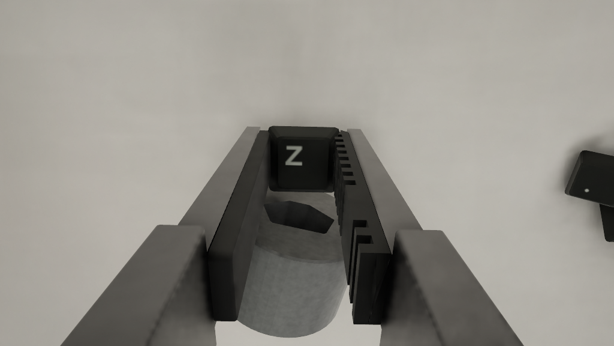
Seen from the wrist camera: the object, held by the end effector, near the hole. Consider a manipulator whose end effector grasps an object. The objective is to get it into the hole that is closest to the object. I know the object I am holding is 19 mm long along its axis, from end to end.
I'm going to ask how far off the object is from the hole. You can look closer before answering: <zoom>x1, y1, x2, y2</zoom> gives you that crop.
<zoom>200, 90, 400, 290</zoom>
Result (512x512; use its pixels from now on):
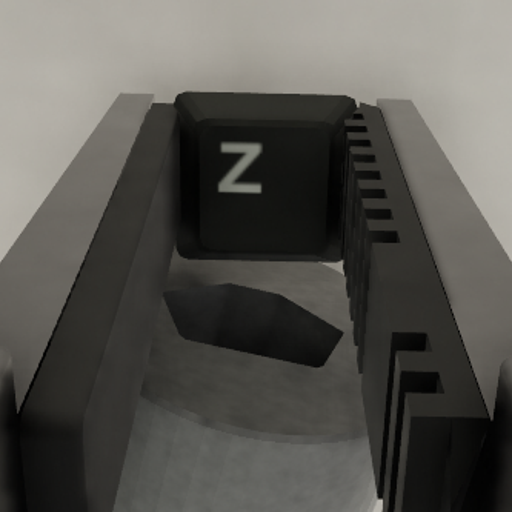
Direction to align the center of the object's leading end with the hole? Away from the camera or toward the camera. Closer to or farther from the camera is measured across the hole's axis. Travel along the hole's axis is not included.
toward
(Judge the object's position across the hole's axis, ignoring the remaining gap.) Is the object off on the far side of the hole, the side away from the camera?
Yes
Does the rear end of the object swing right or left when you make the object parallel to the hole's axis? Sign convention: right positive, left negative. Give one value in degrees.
13.0
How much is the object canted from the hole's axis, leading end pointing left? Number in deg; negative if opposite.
-13.0
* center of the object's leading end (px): (262, 266)
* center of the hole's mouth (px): (253, 319)
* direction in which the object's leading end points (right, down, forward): [-0.02, 0.92, 0.39]
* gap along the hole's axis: 2.8 mm
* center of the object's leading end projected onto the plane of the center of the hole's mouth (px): (255, 288)
